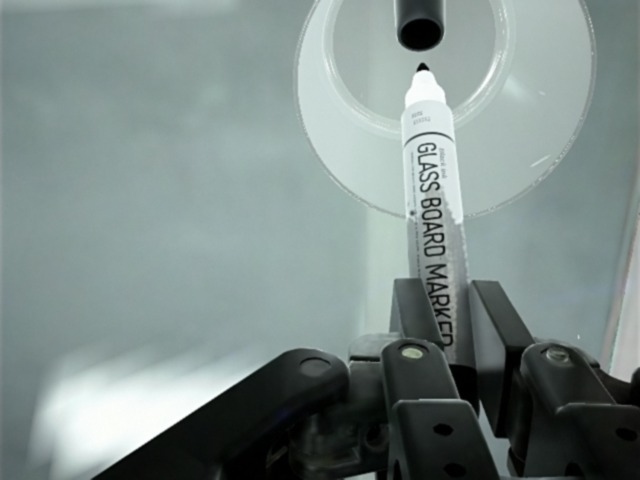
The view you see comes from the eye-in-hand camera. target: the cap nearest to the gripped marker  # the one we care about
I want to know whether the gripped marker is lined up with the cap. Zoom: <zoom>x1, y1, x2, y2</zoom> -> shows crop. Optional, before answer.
<zoom>350, 0, 520, 170</zoom>
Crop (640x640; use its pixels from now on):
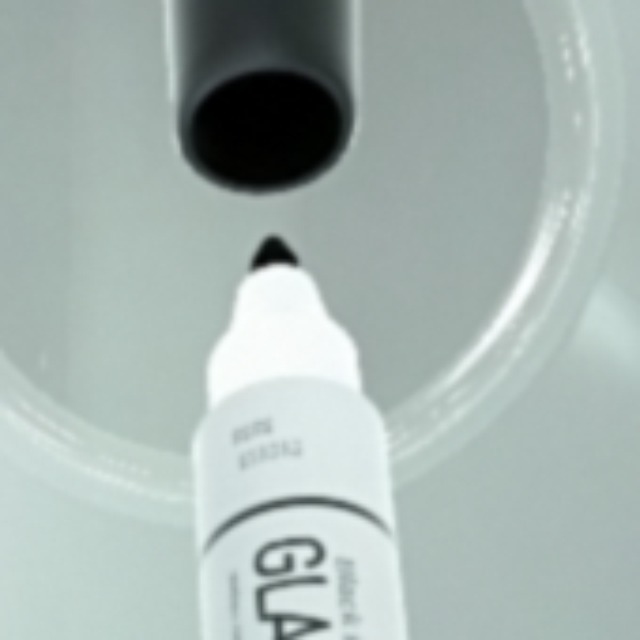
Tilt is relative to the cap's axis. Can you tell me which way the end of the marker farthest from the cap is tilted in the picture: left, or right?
Right
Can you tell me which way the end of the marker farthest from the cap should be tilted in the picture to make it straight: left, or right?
Left
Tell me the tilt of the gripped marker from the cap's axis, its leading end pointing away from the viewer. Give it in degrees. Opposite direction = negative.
2
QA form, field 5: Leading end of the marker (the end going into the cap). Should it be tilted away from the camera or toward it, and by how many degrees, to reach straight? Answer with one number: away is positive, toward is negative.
-2°
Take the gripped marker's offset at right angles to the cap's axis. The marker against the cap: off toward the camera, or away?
away
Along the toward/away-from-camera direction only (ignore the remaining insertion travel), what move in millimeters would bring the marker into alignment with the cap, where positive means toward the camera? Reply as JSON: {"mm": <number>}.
{"mm": 4}
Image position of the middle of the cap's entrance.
x=265, y=129
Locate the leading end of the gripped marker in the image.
x=272, y=240
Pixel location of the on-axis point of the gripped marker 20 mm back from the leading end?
x=285, y=406
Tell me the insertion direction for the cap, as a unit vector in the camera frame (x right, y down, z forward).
[0.05, -0.86, 0.51]
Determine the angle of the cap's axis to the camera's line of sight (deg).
43°
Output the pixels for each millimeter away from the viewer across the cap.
8.7
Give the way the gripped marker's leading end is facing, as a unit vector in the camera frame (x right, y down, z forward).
[0.03, -0.84, 0.55]
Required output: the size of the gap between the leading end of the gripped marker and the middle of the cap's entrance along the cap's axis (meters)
0.009 m
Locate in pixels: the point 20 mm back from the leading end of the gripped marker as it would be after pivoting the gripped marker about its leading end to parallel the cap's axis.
x=278, y=414
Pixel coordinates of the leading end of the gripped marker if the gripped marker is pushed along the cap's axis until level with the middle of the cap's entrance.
x=269, y=164
